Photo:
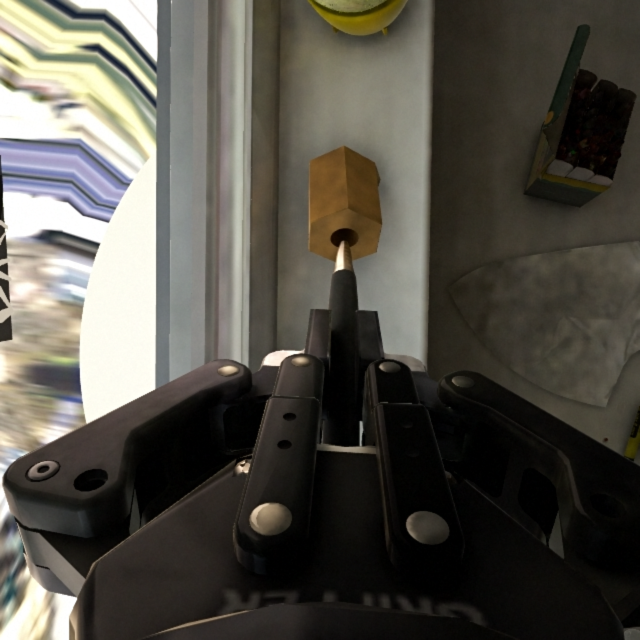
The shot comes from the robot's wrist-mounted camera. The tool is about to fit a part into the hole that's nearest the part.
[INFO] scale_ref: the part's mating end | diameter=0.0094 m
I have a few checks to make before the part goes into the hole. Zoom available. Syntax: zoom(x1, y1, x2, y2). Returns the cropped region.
zoom(290, 220, 400, 330)
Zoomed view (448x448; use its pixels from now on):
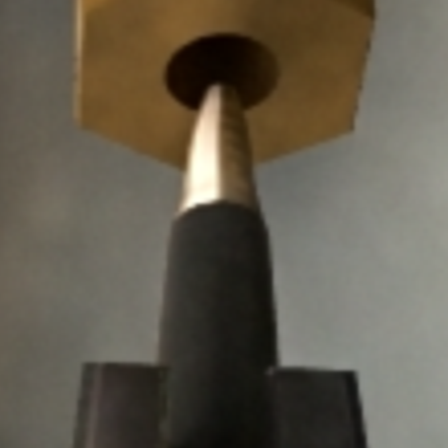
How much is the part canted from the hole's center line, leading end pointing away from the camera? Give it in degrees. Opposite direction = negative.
+10
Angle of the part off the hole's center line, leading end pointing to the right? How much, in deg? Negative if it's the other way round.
+3
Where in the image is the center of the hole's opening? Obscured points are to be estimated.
(222, 74)
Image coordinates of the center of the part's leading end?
(221, 95)
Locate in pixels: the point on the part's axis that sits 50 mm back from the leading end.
(215, 429)
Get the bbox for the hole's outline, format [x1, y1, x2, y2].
[164, 33, 279, 114]
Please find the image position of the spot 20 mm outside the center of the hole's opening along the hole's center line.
(230, 218)
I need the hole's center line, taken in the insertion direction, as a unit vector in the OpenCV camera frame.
[-0.02, -0.82, 0.57]
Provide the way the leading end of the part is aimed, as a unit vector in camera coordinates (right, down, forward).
[0.04, -0.71, 0.70]
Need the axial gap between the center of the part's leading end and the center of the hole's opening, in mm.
1.4 mm
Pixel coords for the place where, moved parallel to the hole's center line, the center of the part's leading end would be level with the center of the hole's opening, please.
(220, 86)
